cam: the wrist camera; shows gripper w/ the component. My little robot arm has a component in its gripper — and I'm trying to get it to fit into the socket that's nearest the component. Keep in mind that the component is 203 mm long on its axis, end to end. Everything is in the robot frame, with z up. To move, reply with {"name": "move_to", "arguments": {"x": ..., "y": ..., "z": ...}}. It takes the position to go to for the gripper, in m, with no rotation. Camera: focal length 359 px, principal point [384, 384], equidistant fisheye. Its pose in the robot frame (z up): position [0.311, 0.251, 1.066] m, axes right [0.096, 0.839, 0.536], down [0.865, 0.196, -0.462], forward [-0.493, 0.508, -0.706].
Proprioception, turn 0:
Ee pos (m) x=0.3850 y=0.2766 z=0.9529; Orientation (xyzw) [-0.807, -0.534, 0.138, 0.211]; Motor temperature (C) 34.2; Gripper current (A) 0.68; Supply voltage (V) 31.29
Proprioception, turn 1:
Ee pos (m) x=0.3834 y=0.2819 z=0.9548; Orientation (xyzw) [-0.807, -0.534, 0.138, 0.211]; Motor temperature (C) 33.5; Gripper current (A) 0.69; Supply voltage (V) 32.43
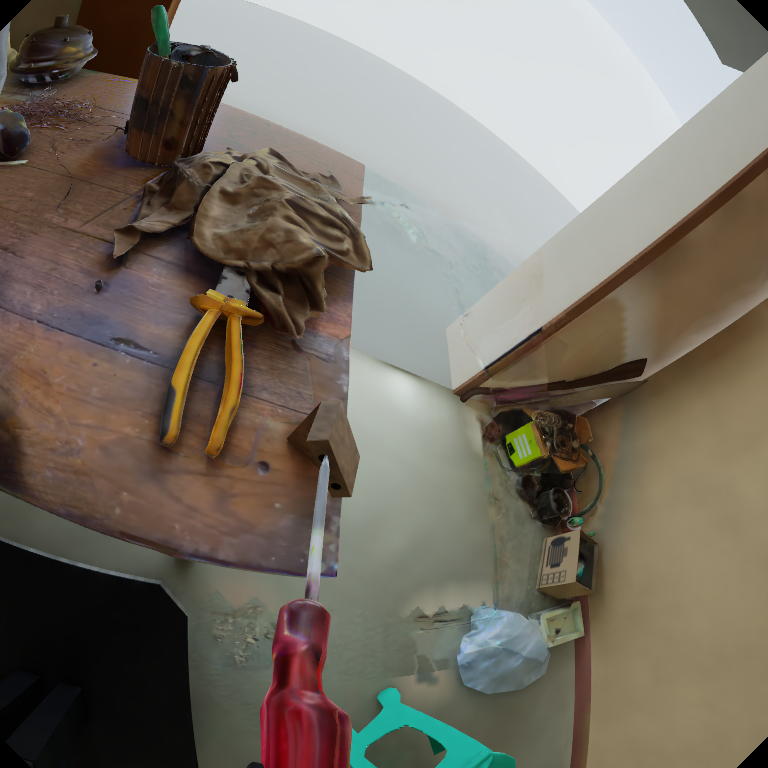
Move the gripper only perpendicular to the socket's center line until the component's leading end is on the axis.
{"name": "move_to", "arguments": {"x": 0.3849, "y": 0.2818, "z": 0.9498}}
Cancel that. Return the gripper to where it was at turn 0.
{"name": "move_to", "arguments": {"x": 0.3850, "y": 0.2766, "z": 0.9529}}
